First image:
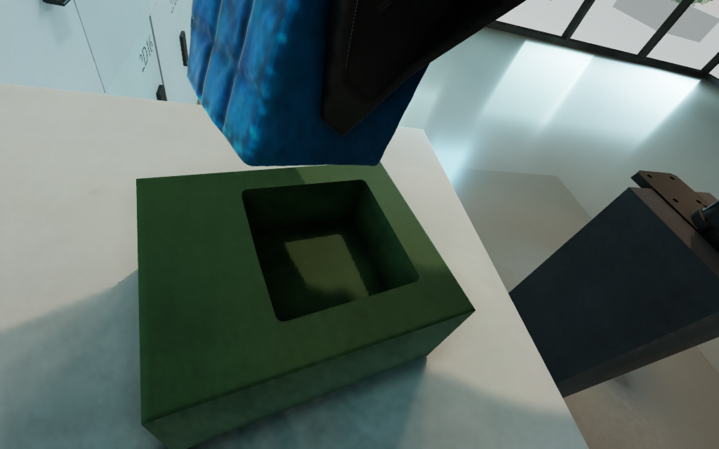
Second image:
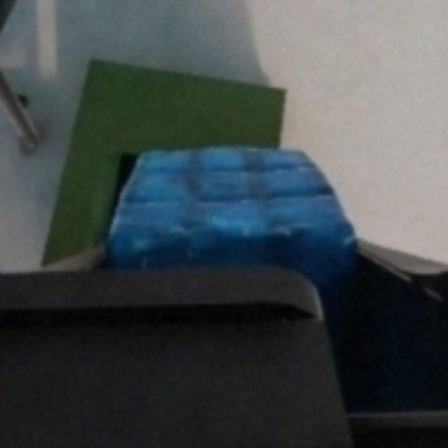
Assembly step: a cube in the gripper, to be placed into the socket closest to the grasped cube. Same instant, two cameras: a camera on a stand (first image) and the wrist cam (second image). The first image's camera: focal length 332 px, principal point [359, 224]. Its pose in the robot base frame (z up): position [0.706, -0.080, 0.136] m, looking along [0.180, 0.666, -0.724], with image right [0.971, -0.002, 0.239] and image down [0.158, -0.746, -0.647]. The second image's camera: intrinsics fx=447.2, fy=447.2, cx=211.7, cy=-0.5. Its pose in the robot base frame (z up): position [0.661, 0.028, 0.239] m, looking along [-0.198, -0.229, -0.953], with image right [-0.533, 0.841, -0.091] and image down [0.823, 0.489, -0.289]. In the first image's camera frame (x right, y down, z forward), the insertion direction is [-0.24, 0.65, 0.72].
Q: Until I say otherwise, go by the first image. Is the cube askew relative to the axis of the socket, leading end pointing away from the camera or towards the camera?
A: Towards

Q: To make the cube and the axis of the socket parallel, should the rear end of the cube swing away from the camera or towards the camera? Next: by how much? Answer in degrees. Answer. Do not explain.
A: Towards, 12.6°

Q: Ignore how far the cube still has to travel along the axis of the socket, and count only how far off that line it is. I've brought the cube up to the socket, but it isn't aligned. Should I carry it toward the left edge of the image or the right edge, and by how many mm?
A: The right edge, 25.6 mm

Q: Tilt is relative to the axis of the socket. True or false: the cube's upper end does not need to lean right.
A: true

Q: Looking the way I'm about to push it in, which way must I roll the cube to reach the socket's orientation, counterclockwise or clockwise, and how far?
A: Clockwise, 10.4°.

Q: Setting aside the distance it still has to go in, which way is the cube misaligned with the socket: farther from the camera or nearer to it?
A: Farther

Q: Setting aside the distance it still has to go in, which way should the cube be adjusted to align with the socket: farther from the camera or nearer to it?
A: Nearer

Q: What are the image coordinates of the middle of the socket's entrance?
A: [329, 235]

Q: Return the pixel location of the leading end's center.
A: [284, 125]

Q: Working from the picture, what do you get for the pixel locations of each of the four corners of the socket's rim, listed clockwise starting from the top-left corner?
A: [239, 190], [363, 178], [424, 283], [275, 323]

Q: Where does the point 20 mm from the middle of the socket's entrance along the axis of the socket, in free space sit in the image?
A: [337, 204]

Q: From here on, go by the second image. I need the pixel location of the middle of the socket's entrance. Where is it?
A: [160, 236]

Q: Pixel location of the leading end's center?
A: [225, 228]

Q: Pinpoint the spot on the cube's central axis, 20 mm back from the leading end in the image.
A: [227, 258]

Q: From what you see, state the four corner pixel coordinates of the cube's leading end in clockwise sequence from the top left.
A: [140, 149], [306, 145], [312, 307], [144, 312]

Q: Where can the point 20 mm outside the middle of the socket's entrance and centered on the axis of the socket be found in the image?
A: [150, 246]

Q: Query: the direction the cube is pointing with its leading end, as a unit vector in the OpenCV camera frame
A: [0.00, 0.03, 1.00]

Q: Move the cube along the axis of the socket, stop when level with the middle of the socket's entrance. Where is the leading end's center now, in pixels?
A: [230, 211]

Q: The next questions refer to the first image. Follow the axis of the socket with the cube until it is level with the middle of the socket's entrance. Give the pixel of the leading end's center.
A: [278, 193]

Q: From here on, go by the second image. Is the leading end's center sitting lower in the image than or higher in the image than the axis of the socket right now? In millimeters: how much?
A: Higher, 10.2 mm
